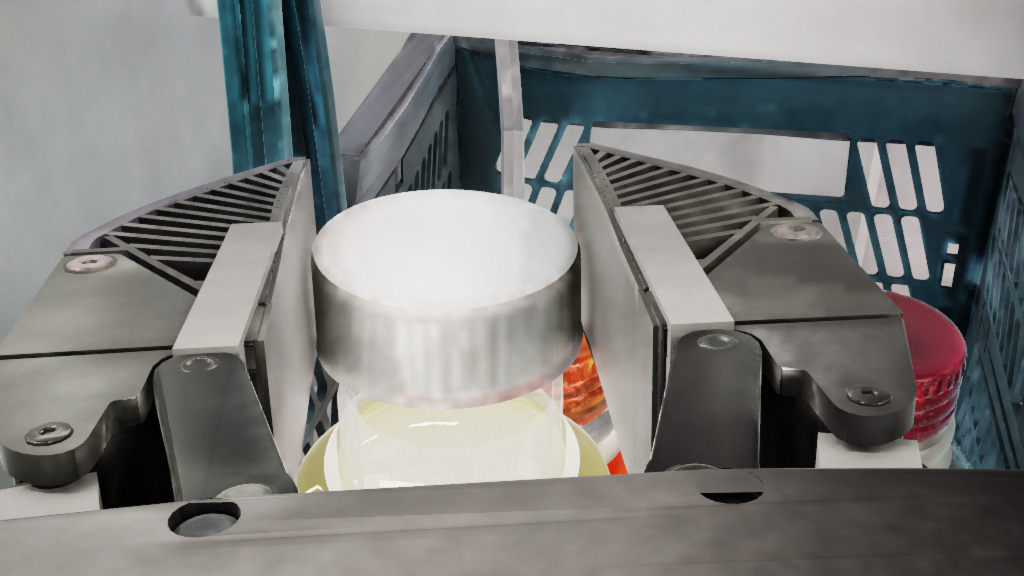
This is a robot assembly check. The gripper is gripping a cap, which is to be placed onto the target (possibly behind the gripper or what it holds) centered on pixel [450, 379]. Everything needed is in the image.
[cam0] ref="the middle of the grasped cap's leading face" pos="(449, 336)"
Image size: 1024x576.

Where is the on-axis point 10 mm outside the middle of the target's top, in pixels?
(449, 324)
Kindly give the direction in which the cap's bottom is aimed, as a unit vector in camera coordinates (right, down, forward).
[0.00, 0.89, 0.46]
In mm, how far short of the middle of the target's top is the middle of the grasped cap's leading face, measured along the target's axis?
5 mm
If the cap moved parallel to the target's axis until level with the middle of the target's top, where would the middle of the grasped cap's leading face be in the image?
(450, 364)
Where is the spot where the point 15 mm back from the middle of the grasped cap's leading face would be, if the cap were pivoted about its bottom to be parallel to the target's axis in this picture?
(447, 251)
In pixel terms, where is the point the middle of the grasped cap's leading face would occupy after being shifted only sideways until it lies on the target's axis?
(449, 351)
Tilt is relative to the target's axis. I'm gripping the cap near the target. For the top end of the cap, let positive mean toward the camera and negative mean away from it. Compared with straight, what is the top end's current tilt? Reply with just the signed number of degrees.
-6
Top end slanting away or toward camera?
away
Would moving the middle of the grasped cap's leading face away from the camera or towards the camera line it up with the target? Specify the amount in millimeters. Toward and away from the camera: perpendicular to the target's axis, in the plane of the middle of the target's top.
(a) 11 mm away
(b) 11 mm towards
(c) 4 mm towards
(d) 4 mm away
c
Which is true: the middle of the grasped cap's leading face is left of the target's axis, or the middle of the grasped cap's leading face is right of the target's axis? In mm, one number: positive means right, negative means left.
0
